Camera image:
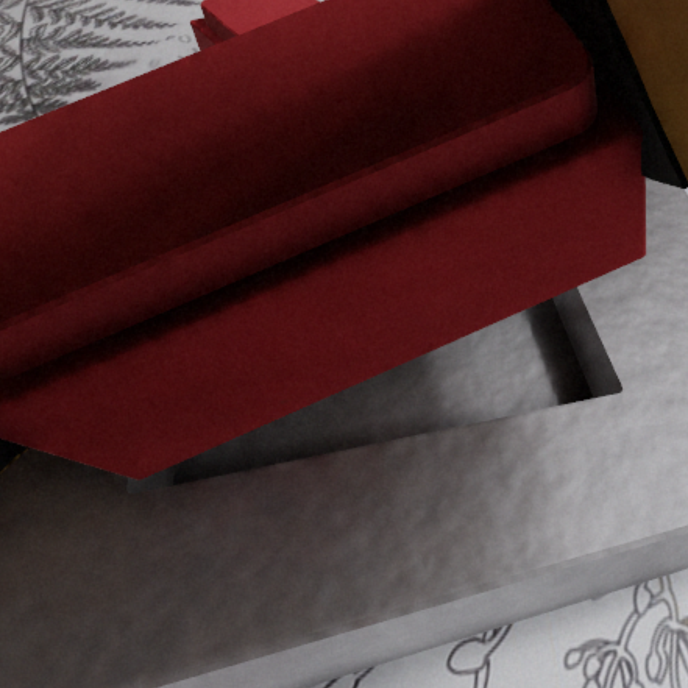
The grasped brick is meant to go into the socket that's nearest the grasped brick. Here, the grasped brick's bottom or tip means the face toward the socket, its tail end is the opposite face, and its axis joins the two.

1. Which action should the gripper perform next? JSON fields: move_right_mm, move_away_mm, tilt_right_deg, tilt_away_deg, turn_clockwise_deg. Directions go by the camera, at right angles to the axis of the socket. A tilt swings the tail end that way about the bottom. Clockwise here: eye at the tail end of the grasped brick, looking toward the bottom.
{"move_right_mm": 0.9, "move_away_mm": -0.1, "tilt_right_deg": 18, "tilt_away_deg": 6, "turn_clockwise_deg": 5}

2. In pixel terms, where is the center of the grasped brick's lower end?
(367, 266)

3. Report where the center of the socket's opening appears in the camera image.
(388, 343)

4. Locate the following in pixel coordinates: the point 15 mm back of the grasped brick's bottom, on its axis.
(305, 184)

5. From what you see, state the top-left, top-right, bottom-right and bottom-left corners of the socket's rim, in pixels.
(154, 294), (557, 244), (624, 392), (125, 495)

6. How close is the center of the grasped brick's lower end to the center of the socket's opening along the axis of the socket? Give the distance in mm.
16 mm

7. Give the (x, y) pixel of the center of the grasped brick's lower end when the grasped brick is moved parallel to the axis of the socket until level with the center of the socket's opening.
(381, 343)

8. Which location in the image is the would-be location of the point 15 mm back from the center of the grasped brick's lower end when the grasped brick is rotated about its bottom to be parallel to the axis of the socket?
(349, 166)
